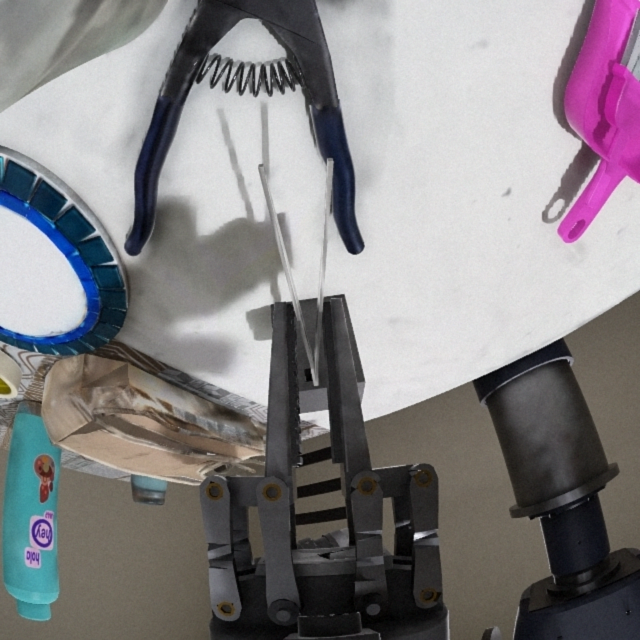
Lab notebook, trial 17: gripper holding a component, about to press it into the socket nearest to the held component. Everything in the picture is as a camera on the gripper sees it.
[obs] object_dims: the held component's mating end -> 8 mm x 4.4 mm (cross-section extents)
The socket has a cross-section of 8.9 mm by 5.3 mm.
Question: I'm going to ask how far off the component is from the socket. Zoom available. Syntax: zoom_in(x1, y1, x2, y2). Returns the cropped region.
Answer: zoom_in(280, 330, 380, 430)
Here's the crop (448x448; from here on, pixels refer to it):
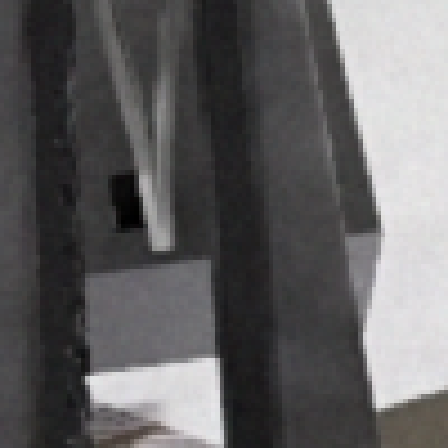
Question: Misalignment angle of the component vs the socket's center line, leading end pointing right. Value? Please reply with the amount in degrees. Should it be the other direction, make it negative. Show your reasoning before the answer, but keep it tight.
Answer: Leading end at [160, 229]
50 mm back along its center line: [140, 24]
If it were straight, that would be at [134, 29]
The difference has a component of 6.8 px right
At about 9.69 px/mm, that's 6.8 / 9.69 = 0.7 mm
Its rear end leans asin(0.7 / 50) = 1° that way, so its leading end points left
Answer: -1
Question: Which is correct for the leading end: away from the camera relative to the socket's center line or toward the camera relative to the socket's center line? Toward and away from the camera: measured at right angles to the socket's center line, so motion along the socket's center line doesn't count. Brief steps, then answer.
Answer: Leading end at [160, 229], socket at [130, 200]
Gap along the axis ≈ 3.3 mm
Pushed straight in, it lands at [162, 239]
Its miss has a component of 43.1 px toward the camera
Scale that way ≈ 6.67 px/mm
Offset = 43.1 / 6.67 = 6.5 mm
Answer: toward
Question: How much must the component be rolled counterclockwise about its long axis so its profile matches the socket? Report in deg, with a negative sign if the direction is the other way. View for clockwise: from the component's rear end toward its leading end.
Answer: +4
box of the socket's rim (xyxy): [107, 169, 154, 232]
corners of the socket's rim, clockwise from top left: [107, 174], [145, 169], [154, 227], [115, 232]
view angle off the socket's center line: 26°
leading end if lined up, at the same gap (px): [128, 190]
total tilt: 1°
